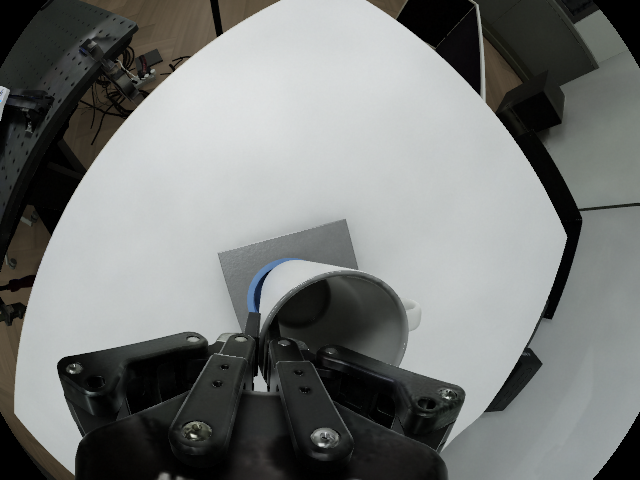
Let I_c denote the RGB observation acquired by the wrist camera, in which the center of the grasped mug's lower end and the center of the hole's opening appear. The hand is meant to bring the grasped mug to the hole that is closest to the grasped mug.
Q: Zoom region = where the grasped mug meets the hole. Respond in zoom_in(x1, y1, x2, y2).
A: zoom_in(220, 200, 380, 360)
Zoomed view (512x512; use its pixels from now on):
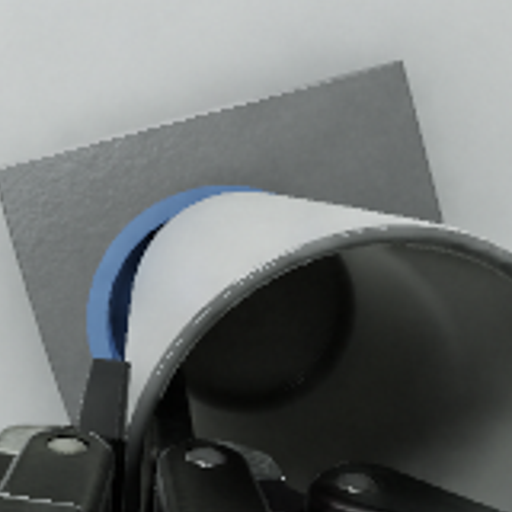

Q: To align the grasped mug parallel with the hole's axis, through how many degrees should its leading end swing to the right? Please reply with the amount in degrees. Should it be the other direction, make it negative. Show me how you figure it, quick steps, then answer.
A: Leading end at (244, 303)
50 mm back along its center line: (279, 349)
If it were straight, that would be at (265, 342)
The difference has a component of 14.5 px to the right
At about 3.98 px/mm, that's 14.5 / 3.98 = 3.6 mm
Its back end leans asin(3.6 / 50) = 4° that way, so its leading end points to the left
Answer: 4

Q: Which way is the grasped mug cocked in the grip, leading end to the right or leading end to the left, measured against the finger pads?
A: left

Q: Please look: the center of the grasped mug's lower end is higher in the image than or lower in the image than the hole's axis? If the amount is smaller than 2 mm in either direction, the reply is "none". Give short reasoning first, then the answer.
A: Leading end at (244, 303), hole at (226, 324)
Gap along the axis ≈ 4.5 mm
Pushed straight in, it lands at (243, 300)
Its miss has a component of 23.6 px toward the top of the picture
Scale that way ≈ 3.08 px/mm
Offset = 23.6 / 3.08 = 7.7 mm
Answer: higher

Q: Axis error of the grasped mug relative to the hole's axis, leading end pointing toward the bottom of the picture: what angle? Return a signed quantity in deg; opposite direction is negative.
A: -2

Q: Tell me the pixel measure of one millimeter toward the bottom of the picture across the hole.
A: 3.1

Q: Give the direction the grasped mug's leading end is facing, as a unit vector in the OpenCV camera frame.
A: [-0.26, -0.02, 0.96]

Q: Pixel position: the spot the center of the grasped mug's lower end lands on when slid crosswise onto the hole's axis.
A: (227, 327)
